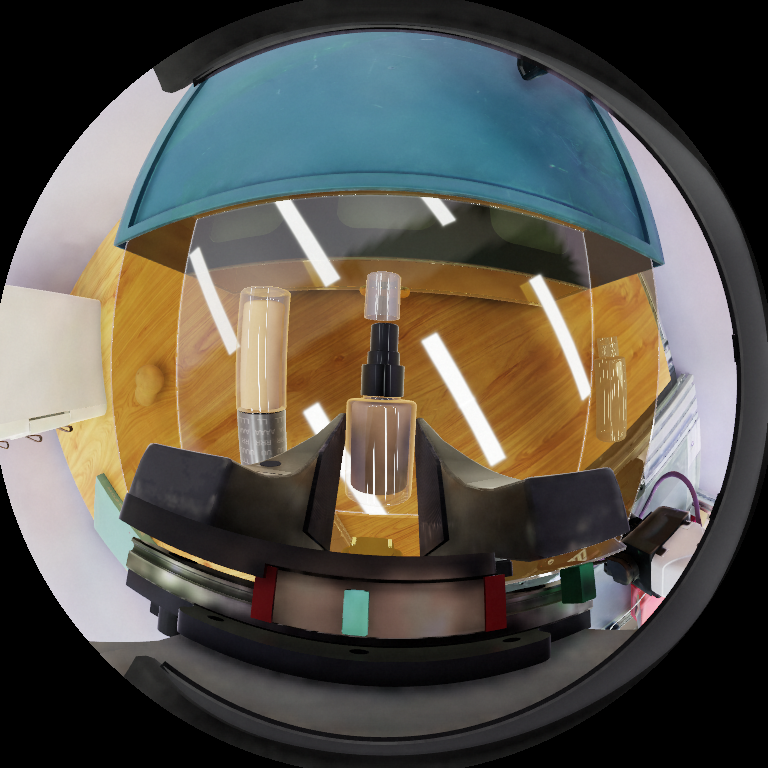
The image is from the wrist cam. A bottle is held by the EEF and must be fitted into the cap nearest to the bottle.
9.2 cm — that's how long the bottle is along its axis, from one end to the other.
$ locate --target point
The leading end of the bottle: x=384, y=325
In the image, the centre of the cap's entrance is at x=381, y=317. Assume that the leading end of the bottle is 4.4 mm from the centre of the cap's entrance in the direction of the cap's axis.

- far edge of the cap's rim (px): x=381, y=320
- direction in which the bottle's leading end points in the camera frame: [0.04, -1.00, 0.00]
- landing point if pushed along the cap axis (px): x=385, y=317
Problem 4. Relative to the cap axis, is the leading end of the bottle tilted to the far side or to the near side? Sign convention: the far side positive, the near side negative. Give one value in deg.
4
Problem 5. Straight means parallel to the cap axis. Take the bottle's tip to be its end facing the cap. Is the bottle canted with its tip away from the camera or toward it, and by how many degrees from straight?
Tip away from the camera, 4°
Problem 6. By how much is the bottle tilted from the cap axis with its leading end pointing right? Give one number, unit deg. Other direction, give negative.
0
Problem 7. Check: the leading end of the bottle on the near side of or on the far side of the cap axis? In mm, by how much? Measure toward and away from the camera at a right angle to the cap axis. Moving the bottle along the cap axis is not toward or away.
Unclear from this view: somewhere between 7.0 mm to the near side and 7.0 mm to the far side. A closer look or another angle would help.
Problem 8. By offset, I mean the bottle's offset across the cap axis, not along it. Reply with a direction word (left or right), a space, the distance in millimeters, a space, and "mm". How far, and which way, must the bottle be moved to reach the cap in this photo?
left 1.8 mm
